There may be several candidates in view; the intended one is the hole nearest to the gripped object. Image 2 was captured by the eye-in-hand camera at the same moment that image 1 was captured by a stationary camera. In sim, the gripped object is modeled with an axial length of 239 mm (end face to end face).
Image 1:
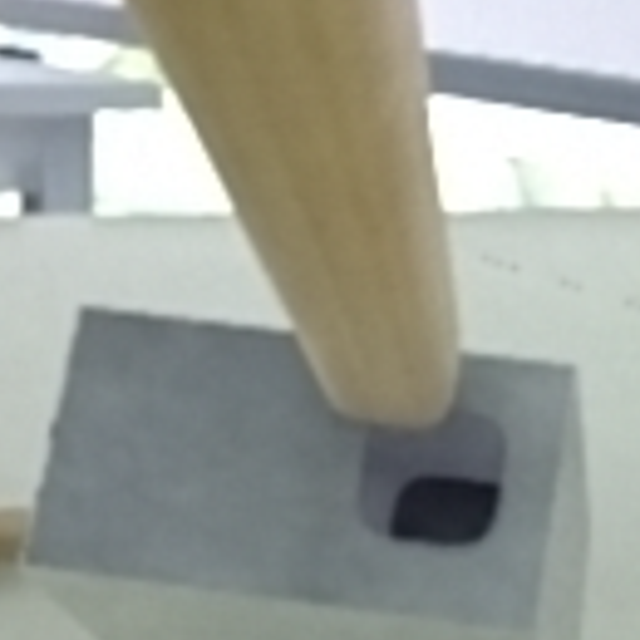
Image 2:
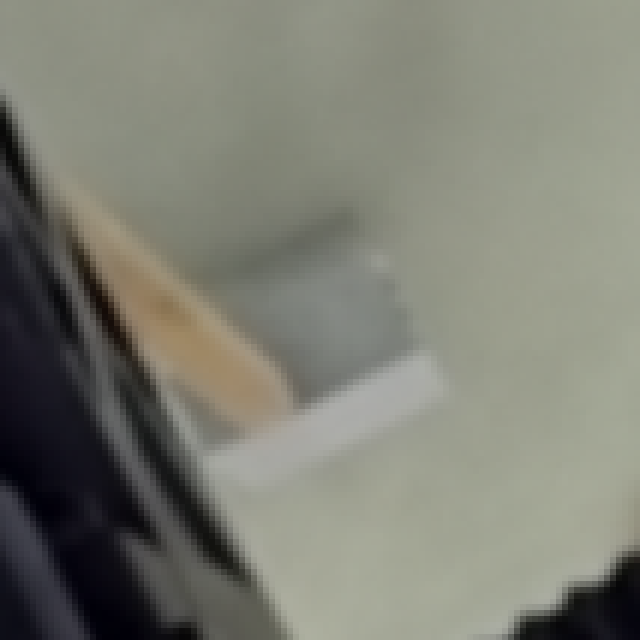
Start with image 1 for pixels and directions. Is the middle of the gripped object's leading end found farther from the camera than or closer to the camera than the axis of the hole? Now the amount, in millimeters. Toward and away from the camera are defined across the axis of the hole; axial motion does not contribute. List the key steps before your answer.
Image 1: leading end at [396, 367], hole at [431, 474]
Image 2: leading end at [264, 402], hole at [231, 378]
Let g be the gap along the axis, d the offset away from image 1's camera, and s the offset to the right in image 1
s ≈ 0.0 mm
In image 1 it looks 6.6 mm out along the axis: 0.32 g + 0.95 d = 6.6
In image 2 it looks -5.2 mm out along the axis: 0.25 g - 0.96 d - 0.09 s = -5.2
Solving: g = 2.6 mm, d = 6.1 mm
Final answer: 6.1 mm farther
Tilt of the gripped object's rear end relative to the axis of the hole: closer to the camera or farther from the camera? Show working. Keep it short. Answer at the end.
If it were straight, the gripped object would be seen about 22° from end-on
It's seen about 12° from end-on
Its rear end leans 22 - 12 = 10° closer to the camera, so its leading end points farther from the camera
Final answer: Closer
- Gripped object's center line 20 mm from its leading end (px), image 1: [371, 285]
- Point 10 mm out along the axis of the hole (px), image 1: [413, 418]
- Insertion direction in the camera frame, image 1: [0.05, 0.28, 0.96]
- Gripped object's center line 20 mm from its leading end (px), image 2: [212, 359]
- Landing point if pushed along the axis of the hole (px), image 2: [268, 405]
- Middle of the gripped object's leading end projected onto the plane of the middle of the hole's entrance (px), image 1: [401, 384]
